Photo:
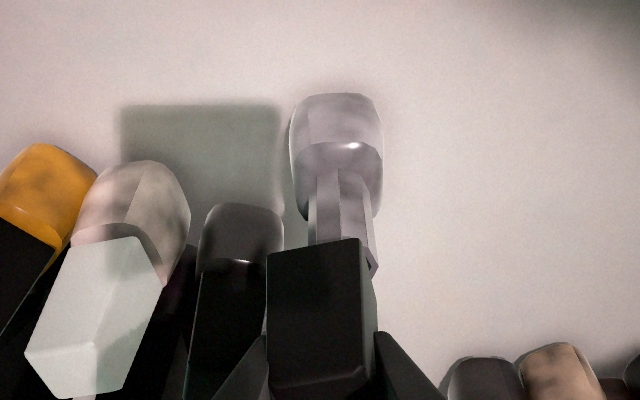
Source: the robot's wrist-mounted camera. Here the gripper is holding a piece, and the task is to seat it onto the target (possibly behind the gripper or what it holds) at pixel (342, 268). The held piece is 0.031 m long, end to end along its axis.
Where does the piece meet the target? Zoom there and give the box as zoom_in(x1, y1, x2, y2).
zoom_in(180, 140, 440, 400)
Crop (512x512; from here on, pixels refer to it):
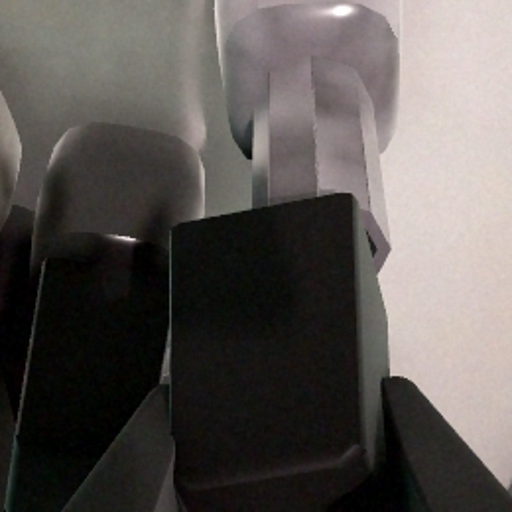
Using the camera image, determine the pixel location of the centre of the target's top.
(320, 252)
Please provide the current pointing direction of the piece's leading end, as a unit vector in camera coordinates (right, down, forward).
[-0.01, -0.57, 0.82]
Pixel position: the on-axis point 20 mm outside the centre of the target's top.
(328, 393)
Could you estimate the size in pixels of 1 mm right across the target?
9.2
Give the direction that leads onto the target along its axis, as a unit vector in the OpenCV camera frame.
[0.00, -0.57, 0.82]
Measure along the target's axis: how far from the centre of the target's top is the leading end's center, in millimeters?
4 mm
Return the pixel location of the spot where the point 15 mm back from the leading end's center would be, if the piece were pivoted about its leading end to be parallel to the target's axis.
(283, 385)
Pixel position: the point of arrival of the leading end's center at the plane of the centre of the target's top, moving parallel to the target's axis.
(281, 252)
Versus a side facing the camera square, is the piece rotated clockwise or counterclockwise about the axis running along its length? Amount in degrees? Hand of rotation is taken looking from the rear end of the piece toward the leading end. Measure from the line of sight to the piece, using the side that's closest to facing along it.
12 deg counterclockwise
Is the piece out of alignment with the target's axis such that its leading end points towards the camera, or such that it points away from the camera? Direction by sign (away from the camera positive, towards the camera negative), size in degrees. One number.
0
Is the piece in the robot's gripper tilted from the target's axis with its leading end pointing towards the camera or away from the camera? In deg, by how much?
0 deg
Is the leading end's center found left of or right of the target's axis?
Left
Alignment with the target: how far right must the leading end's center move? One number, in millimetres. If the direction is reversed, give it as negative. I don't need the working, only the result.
4
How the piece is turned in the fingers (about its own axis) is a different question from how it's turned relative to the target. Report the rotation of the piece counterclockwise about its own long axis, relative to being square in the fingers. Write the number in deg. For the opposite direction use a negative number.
12
